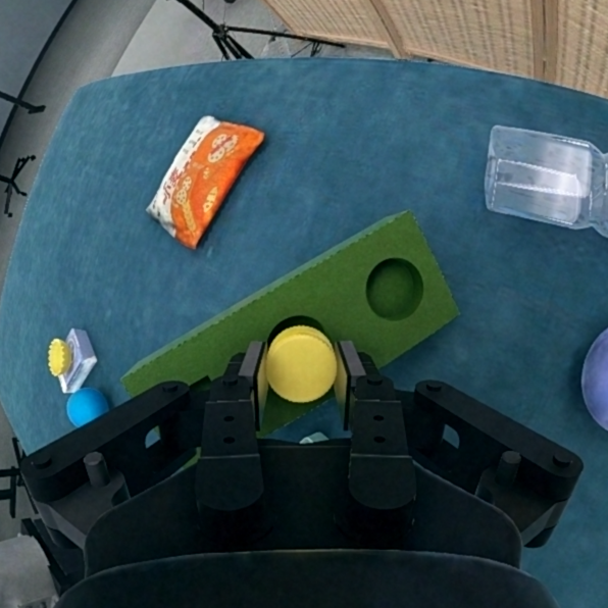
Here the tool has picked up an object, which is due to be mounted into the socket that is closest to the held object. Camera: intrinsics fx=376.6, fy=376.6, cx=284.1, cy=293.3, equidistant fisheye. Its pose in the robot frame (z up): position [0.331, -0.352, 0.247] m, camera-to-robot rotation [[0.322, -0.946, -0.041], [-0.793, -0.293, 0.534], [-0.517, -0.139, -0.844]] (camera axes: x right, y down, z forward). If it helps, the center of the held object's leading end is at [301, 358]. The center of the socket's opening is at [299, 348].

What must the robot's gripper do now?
Swing the object's back end 8° right, pivoting on its leading end. Shift the object 3.4 mm up in the image. Then slide it straight in.

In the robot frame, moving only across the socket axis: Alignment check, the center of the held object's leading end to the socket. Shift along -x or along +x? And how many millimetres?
3.2 mm +x

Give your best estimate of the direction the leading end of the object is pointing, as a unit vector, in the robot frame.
[0.04, 0.52, -0.85]

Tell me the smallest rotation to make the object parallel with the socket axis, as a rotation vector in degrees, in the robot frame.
[8, 2, 1]

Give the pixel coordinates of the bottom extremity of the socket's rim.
[299, 379]

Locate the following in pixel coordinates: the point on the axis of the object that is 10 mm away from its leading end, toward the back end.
[301, 363]

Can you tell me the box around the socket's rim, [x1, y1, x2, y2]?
[266, 315, 331, 379]

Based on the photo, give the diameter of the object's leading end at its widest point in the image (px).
66

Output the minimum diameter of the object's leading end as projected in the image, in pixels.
63

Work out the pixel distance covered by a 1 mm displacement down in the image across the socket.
2.1

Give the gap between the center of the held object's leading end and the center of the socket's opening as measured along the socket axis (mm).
5.1

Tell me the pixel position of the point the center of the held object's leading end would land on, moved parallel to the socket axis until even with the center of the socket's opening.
[299, 355]

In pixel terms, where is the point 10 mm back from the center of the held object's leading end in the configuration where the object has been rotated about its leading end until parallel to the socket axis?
[304, 363]
